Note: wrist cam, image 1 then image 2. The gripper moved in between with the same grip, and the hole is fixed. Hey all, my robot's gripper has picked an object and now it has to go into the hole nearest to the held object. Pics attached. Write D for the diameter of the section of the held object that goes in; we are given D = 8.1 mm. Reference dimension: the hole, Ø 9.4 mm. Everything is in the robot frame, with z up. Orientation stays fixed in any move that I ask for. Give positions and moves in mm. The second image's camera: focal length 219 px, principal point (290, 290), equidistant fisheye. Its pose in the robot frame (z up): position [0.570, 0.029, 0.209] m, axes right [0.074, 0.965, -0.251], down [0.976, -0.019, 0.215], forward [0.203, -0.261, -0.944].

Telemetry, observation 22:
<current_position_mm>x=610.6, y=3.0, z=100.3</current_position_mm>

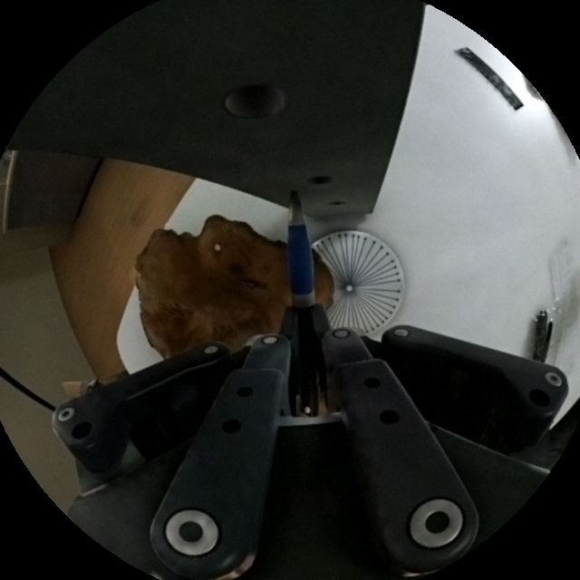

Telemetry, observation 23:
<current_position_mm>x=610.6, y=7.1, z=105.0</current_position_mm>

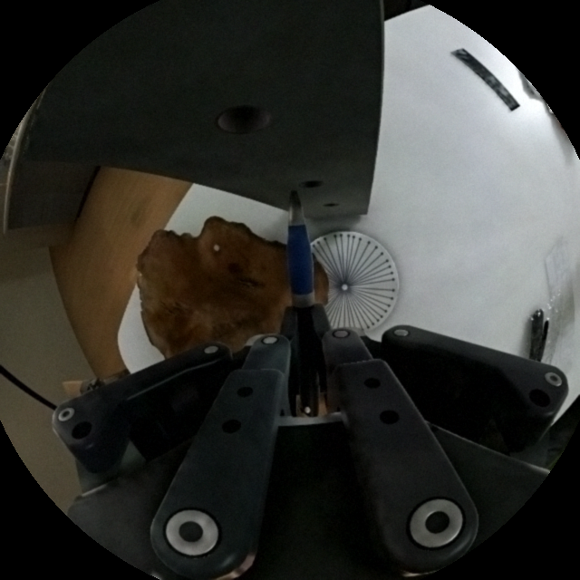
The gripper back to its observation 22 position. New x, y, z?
x=610.6, y=3.0, z=100.3
